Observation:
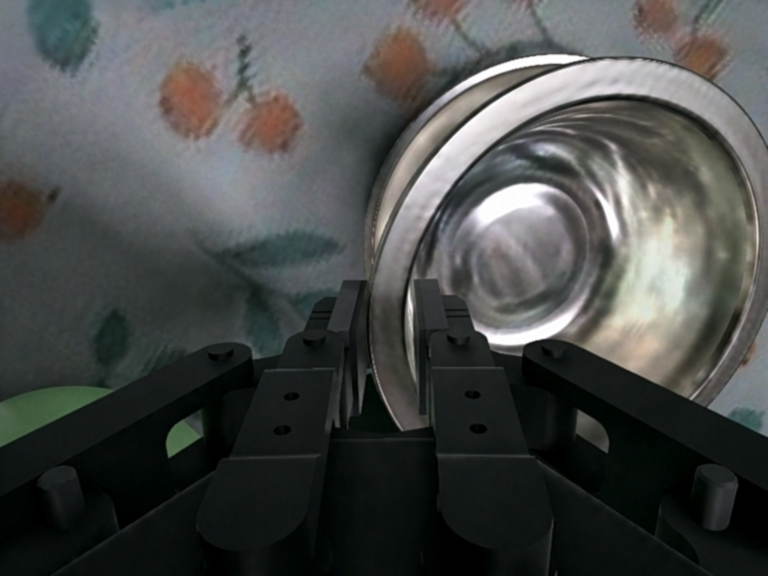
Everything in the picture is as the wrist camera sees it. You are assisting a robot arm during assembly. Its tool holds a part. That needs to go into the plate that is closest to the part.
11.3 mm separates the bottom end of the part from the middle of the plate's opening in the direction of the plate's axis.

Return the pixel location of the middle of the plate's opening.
(543, 247)
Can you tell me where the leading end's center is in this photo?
(519, 257)
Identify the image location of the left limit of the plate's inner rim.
(373, 252)
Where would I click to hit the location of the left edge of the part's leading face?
(426, 264)
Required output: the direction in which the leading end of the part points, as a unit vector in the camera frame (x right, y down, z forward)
[-0.25, -0.34, 0.91]
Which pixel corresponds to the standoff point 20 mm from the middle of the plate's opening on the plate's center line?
(565, 260)
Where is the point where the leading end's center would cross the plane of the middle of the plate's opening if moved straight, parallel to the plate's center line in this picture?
(509, 250)
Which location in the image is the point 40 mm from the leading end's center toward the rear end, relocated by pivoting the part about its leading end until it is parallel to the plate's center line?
(565, 290)
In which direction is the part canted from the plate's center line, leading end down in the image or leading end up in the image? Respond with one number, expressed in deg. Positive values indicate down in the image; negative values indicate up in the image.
-3
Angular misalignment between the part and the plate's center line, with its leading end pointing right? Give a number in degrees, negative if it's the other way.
-8
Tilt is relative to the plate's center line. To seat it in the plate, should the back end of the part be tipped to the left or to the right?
left
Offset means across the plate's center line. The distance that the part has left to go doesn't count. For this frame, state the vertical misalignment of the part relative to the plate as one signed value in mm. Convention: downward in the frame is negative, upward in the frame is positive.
-1 mm
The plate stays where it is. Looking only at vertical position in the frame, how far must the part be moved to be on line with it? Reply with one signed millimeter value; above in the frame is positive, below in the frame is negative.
+1 mm
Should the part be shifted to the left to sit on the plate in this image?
No
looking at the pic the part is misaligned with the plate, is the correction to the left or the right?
to the right
